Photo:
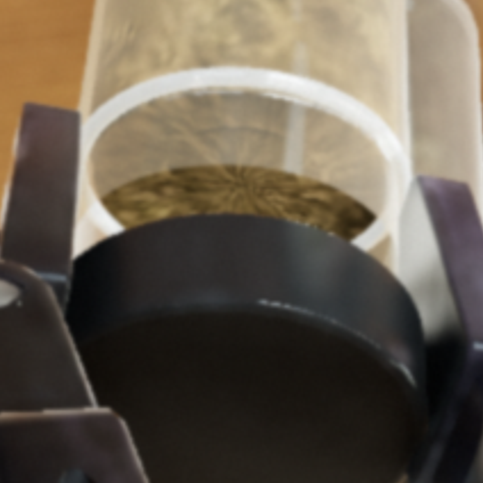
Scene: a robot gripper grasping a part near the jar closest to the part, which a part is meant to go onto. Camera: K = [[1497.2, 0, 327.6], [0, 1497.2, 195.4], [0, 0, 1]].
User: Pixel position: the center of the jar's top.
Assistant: [240, 193]
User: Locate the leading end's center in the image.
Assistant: [231, 344]
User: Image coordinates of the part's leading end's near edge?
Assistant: [239, 211]
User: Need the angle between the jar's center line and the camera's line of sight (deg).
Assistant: 54°
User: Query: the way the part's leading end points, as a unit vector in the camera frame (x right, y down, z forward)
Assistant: [0.00, -0.71, 0.70]
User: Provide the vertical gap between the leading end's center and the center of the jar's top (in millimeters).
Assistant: 23.3 mm
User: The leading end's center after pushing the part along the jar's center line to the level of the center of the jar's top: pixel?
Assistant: [241, 183]
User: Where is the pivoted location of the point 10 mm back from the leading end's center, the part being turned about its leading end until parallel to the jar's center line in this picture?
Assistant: [226, 422]
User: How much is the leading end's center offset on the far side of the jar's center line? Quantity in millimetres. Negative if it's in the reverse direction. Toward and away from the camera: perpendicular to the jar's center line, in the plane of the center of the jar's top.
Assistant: -2.0
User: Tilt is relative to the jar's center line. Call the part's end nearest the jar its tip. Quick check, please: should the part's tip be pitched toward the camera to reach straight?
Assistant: Yes
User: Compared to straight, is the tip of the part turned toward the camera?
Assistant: No
